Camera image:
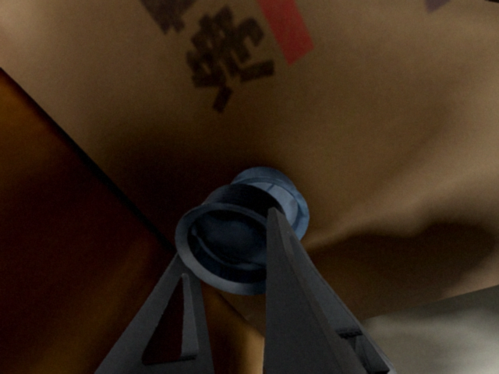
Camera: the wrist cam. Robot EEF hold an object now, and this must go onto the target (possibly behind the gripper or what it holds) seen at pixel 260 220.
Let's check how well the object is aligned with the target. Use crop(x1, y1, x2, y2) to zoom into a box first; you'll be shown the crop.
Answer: crop(90, 90, 320, 320)
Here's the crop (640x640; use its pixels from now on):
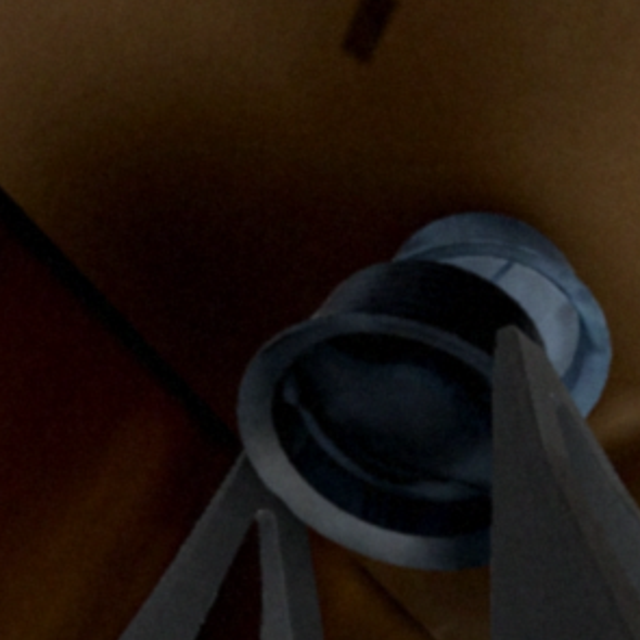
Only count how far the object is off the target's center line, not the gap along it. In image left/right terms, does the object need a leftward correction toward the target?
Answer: No
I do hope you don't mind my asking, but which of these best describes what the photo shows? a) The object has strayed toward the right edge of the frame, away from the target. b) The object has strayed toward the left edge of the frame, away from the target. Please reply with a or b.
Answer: b
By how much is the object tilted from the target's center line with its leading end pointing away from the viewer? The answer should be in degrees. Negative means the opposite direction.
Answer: -4
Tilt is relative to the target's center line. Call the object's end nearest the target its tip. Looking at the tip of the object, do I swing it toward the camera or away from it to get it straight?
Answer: Away
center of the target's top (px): (476, 361)
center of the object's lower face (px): (431, 362)
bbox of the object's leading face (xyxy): [321, 258, 549, 448]
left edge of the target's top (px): (346, 343)
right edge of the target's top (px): (608, 380)
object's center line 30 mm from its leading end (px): (399, 441)
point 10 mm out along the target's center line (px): (474, 382)
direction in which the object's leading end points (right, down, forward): [0.22, -0.46, 0.86]
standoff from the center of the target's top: 5 mm
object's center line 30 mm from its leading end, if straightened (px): (416, 438)
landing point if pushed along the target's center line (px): (433, 351)
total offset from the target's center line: 13 mm
